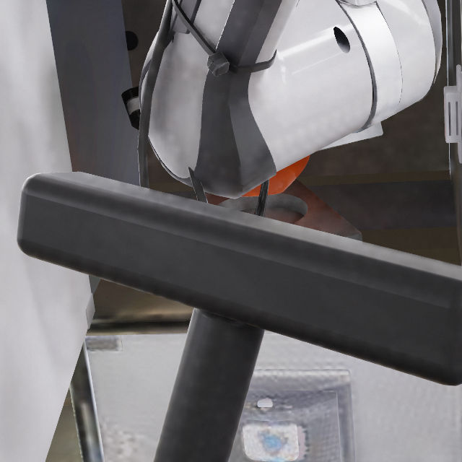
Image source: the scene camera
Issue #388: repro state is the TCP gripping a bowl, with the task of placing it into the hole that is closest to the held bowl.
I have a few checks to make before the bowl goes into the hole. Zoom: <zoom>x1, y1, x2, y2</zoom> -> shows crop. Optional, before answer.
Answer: <zoom>150, 130, 320, 300</zoom>
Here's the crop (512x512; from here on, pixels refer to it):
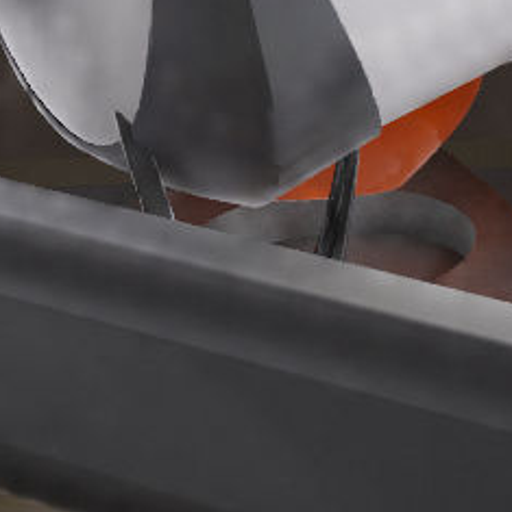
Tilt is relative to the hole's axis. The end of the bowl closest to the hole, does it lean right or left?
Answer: It leans left.
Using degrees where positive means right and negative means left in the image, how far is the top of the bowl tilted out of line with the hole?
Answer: 2.1°
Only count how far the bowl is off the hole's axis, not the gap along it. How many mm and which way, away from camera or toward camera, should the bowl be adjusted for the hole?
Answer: 10.7 mm toward the camera.
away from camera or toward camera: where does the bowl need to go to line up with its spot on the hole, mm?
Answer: toward camera, 10.7 mm
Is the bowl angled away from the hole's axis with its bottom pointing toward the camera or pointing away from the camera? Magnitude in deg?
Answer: toward, 15.9°
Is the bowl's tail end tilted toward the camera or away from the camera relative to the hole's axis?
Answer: away
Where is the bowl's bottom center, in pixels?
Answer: [314, 190]
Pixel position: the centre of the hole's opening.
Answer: [326, 245]
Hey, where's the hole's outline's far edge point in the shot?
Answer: [321, 189]
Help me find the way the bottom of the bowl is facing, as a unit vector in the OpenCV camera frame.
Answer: [0.06, 0.99, 0.14]
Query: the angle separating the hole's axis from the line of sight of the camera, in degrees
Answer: 67.2°
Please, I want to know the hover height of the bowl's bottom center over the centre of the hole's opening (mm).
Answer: 11.7 mm
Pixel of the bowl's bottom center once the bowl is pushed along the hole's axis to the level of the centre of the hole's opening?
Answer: [318, 230]
